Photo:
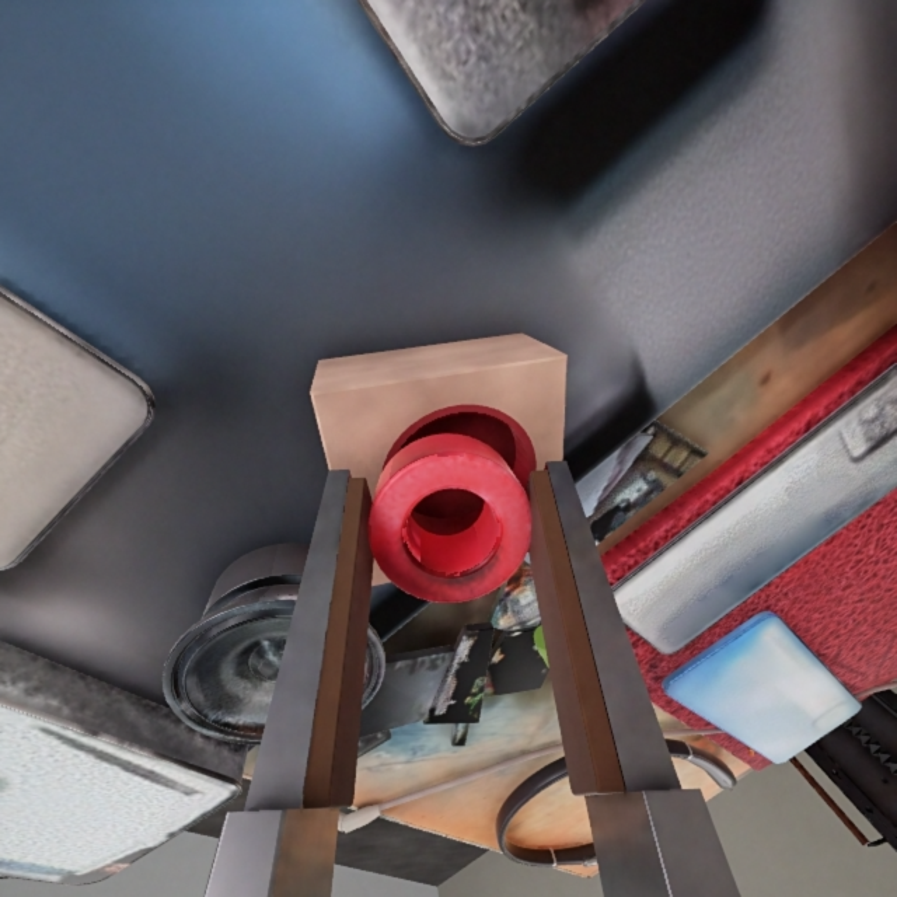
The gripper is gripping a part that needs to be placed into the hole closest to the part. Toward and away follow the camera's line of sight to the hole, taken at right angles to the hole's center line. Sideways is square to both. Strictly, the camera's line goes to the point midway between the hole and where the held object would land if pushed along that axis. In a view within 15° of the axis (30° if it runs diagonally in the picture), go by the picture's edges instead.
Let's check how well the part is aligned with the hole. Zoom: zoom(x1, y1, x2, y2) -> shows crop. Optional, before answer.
zoom(280, 320, 580, 620)
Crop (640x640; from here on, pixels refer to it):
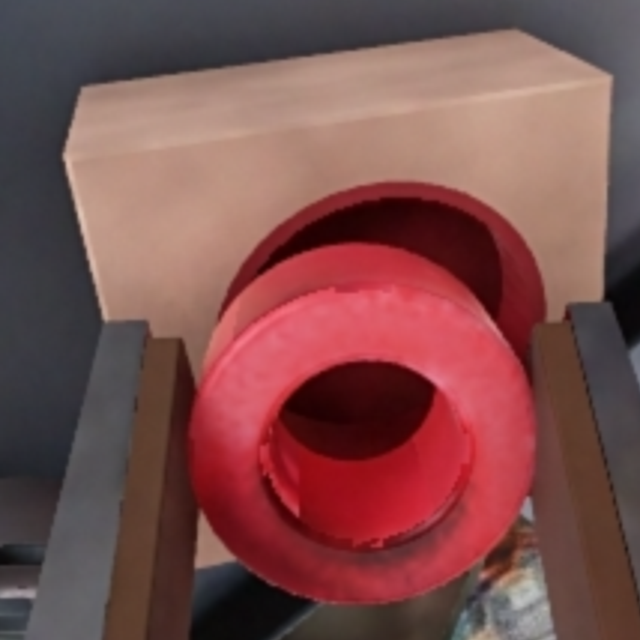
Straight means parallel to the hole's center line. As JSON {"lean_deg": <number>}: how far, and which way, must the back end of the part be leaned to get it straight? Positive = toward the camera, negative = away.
{"lean_deg": -12}
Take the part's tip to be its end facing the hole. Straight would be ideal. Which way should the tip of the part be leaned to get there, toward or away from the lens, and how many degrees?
Toward the lens, 12°
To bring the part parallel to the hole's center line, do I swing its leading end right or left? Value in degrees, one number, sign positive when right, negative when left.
-4
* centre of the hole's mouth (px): (386, 342)
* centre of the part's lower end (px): (354, 386)
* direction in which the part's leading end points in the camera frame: [-0.07, -0.27, 0.96]
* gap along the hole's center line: 7.0 mm
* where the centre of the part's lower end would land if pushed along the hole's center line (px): (341, 352)
